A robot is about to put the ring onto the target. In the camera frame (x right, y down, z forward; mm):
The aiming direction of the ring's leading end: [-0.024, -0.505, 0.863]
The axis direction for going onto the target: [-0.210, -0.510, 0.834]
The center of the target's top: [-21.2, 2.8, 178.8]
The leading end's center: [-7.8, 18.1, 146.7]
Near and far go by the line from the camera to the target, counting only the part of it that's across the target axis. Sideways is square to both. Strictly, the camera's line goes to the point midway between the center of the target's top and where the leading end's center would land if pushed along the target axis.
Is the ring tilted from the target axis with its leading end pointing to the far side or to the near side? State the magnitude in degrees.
far side, 3°

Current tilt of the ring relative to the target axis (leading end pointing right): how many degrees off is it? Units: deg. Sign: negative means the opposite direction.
+10

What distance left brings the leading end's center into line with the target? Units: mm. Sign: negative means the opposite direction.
+6.2

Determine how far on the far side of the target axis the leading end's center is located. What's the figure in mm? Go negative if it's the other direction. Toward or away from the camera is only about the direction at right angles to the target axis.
-2.8
